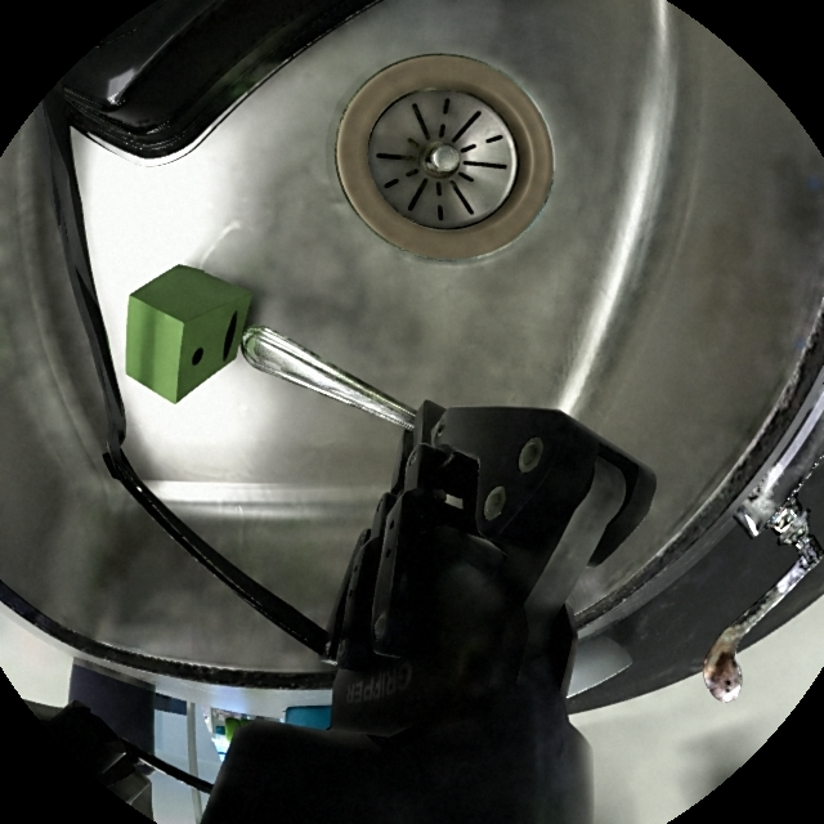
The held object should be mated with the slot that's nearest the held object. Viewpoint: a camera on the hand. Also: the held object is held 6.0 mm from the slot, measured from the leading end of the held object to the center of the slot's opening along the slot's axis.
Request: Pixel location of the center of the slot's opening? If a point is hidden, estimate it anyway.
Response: [229, 336]
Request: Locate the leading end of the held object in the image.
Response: [241, 337]
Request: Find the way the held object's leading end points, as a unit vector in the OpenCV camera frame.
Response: [-0.89, -0.43, -0.15]
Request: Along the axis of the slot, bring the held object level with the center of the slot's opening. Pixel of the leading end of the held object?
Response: [231, 333]
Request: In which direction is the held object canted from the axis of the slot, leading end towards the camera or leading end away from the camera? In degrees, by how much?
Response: 0 degrees
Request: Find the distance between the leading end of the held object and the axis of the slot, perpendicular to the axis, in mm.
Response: 2.0 mm
